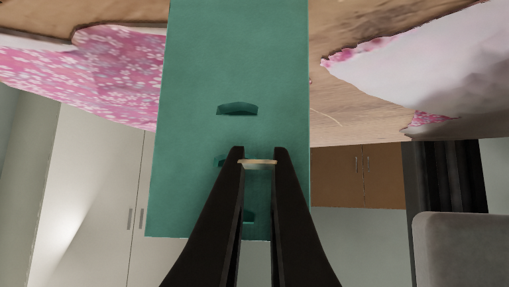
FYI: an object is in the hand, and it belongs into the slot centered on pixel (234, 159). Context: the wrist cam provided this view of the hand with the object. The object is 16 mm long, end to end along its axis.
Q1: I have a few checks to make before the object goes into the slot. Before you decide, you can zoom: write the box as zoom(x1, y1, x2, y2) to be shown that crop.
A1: zoom(210, 110, 360, 260)
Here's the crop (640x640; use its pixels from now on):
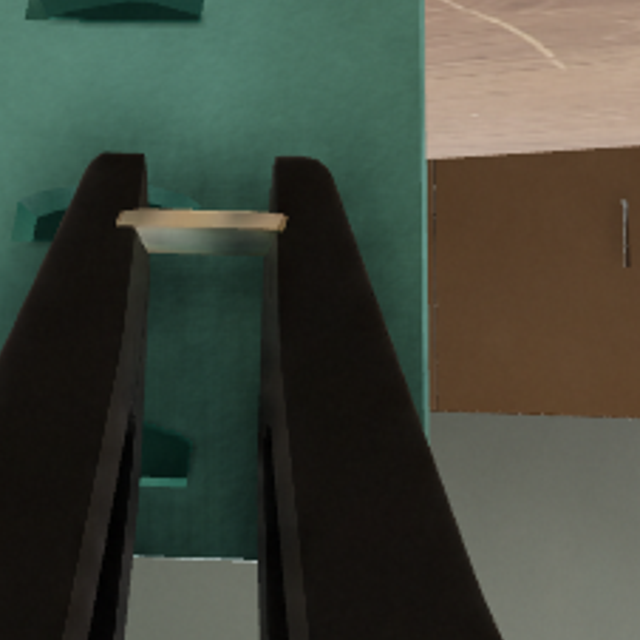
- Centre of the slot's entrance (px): (105, 211)
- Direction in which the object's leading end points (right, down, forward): [0.02, 0.19, 0.98]
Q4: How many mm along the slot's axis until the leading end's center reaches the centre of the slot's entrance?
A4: Can't tell exactly from nearly end-on: roughly 4 to 15 mm. A side view would help.
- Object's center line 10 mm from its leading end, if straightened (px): (200, 226)
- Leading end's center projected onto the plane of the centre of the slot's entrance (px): (204, 262)
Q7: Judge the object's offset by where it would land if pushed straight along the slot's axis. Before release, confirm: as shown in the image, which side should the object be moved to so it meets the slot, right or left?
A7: Left
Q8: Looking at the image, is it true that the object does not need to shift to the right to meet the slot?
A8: Yes
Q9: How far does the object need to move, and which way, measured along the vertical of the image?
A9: 4.0 mm toward the top
